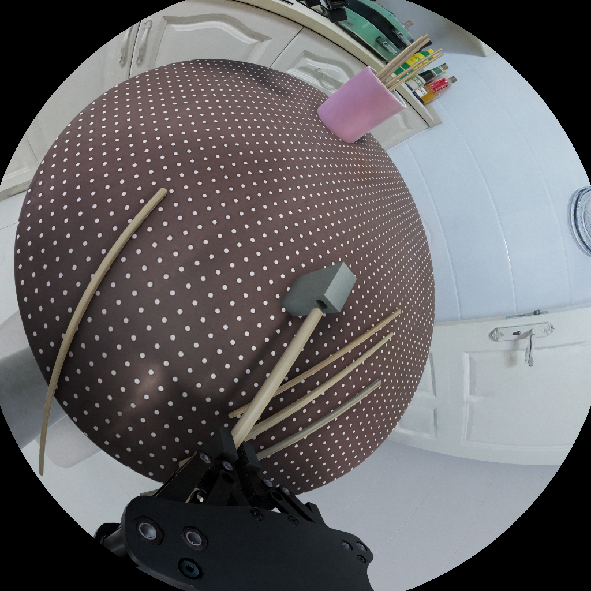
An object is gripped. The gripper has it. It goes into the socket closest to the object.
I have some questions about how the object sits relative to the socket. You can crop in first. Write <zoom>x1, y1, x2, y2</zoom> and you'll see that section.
<zoom>250, 270, 350, 370</zoom>
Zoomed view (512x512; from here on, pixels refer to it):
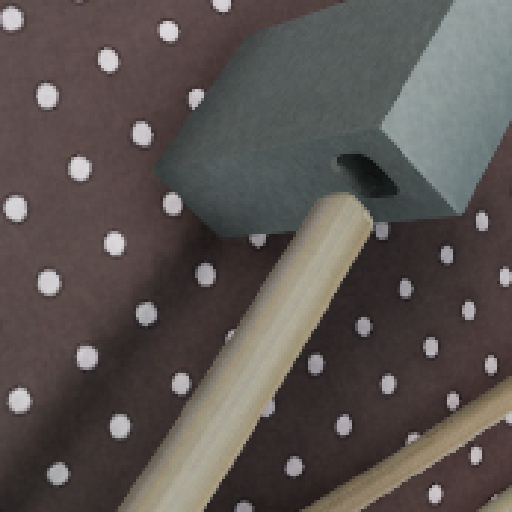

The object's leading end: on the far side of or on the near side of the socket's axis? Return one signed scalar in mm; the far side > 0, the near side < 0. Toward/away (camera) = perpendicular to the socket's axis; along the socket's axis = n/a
-3.2

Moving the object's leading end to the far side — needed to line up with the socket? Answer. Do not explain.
yes

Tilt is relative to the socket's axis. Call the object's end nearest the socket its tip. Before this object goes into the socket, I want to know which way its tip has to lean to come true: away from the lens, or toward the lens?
Toward the lens

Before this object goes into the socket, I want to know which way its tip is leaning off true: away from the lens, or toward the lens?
Away from the lens
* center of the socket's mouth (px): (363, 176)
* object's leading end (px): (349, 206)
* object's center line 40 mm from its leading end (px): (181, 478)
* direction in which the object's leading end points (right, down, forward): [0.49, -0.67, 0.56]
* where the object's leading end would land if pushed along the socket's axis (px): (372, 167)
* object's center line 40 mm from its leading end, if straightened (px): (177, 488)
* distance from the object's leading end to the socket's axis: 3.2 mm
